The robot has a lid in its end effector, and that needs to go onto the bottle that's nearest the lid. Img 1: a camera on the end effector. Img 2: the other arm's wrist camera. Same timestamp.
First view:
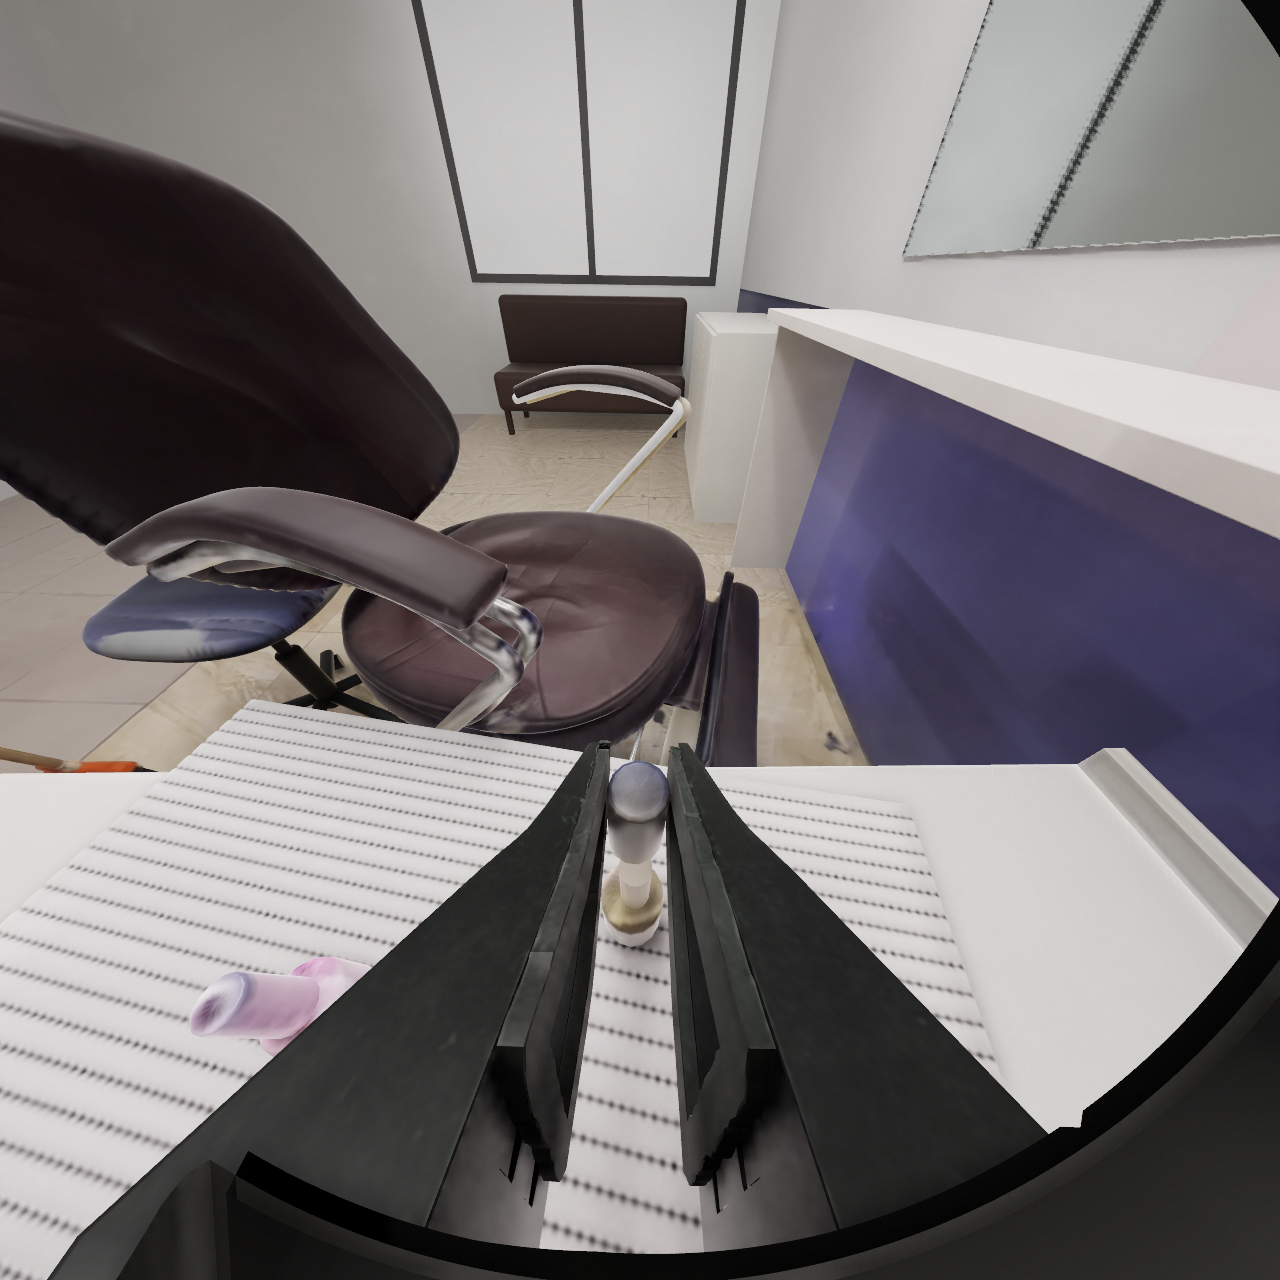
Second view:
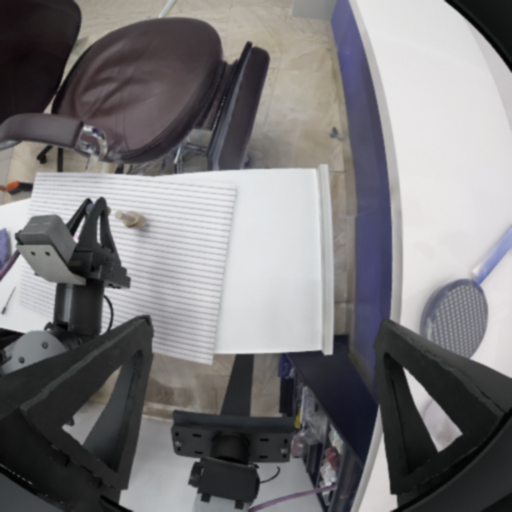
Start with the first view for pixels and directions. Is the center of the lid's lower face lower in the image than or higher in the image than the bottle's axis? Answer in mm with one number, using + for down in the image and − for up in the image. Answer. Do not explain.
0.3
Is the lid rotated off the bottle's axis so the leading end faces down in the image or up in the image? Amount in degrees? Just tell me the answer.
up, 5 degrees
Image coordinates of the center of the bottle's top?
(635, 867)
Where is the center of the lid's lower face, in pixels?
(635, 835)
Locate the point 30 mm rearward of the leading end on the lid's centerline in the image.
(637, 801)
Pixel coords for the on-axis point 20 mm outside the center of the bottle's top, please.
(635, 847)
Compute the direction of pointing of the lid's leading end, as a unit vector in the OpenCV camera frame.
[-0.03, 0.65, 0.76]
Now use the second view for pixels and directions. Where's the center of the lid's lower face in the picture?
(106, 211)
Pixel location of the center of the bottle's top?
(118, 215)
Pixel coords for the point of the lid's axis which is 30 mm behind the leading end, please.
(93, 209)
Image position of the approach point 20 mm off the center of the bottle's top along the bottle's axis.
(110, 212)
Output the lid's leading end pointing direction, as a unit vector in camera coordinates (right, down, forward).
[0.00, -0.07, 1.00]
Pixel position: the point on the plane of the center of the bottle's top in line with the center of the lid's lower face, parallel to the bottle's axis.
(118, 215)
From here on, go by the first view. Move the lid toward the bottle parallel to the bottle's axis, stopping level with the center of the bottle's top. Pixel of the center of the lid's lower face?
(635, 867)
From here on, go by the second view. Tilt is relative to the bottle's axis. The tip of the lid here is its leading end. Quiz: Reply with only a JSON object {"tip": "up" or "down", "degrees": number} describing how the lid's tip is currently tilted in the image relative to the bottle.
{"tip": "up", "degrees": 5}
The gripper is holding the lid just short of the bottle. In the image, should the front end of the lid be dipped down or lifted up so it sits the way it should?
down
